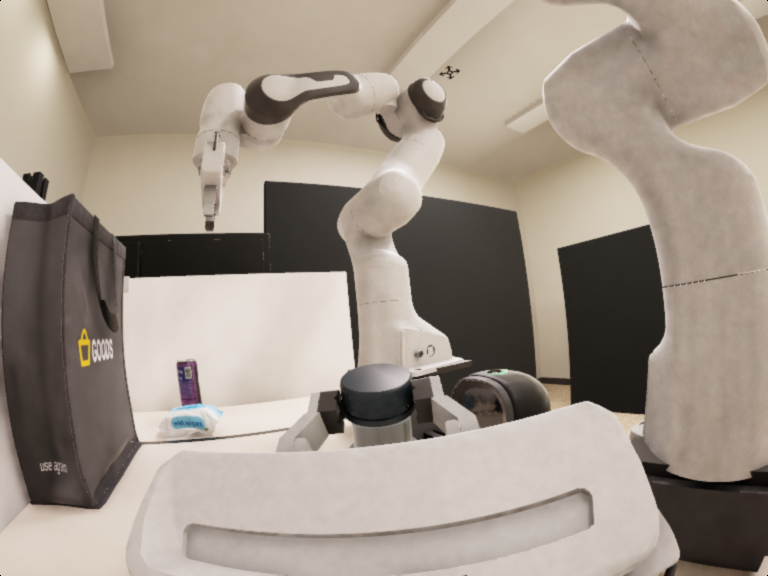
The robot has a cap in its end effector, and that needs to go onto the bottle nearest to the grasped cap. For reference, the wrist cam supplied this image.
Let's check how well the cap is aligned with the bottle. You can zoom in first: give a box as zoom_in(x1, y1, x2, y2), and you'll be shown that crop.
zoom_in(310, 350, 420, 460)
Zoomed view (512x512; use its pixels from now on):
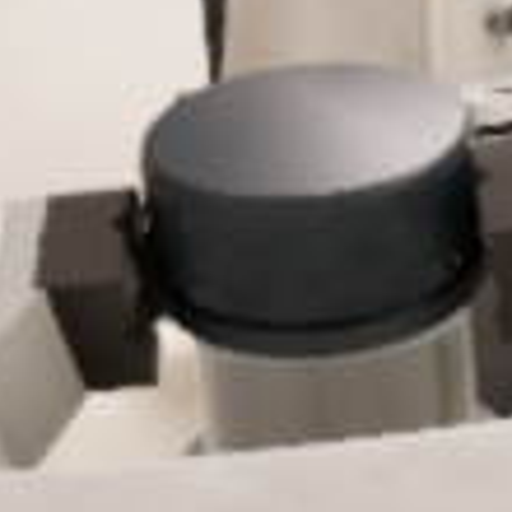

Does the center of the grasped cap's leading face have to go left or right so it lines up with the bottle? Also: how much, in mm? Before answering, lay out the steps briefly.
Leading end at x=321, y=268, bottle at x=329, y=319
Gap along the axis ≈ 6.4 mm
Pushed straight on, it lands at x=326, y=320
Its miss has a component of 3.3 px left
Scale that way ≈ 8.51 px/mm
Offset = 3.3 / 8.51 = 0.4 mm
Answer: right, 0.4 mm

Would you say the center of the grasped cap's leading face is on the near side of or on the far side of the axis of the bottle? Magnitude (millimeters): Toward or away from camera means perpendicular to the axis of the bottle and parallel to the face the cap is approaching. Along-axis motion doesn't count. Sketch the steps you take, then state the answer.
Leading end at x=321, y=268, bottle at x=329, y=319
Gap along the axis ≈ 6.4 mm
Pushed straight on, it lands at x=326, y=320
Its miss has a component of 0.7 px to the near side
Scale that way ≈ 2.39 px/mm
Offset = 0.7 / 2.39 = 0.3 mm
Answer: near side, 0.3 mm

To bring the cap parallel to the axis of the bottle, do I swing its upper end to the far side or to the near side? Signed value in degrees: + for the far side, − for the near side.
15
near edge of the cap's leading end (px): x=330, y=357
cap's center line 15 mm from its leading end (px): x=308, y=155
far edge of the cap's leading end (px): x=313, y=194
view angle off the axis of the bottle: 73°
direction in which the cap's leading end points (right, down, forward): [0.09, 0.98, 0.16]
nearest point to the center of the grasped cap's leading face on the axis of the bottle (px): x=324, y=267
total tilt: 15°
